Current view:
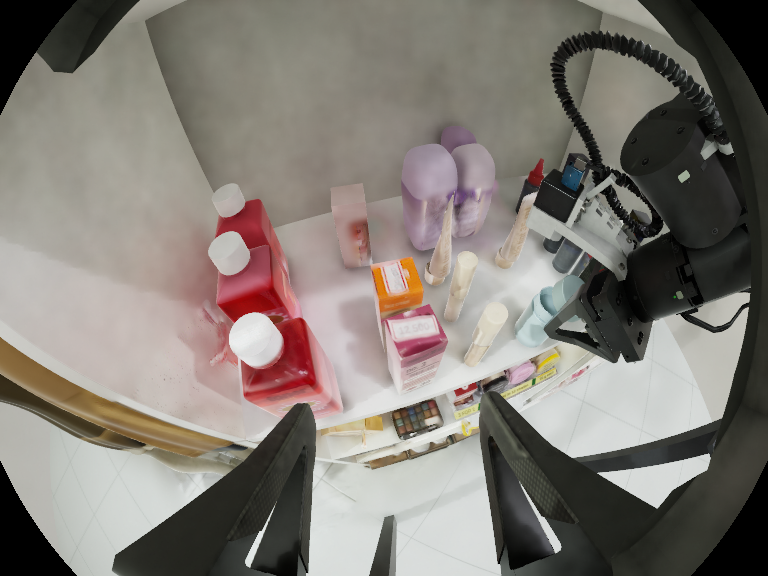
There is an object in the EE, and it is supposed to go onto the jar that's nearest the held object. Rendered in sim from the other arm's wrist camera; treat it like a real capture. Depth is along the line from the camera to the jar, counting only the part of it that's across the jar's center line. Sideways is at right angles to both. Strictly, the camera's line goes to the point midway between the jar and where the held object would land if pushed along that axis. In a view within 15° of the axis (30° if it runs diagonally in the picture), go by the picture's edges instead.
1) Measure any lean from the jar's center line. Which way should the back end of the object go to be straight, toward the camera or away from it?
Toward the camera, by 3°.
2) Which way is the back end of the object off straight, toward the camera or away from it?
Away from the camera, by 3°.
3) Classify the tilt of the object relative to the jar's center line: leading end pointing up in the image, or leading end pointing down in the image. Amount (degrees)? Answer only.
up, 18 degrees
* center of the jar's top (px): (554, 301)
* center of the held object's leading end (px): (566, 301)
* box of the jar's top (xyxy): [538, 286, 569, 317]
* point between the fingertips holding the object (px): (555, 316)
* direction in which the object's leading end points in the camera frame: [-0.20, 0.37, 0.91]
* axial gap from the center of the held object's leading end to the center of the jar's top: 10 mm
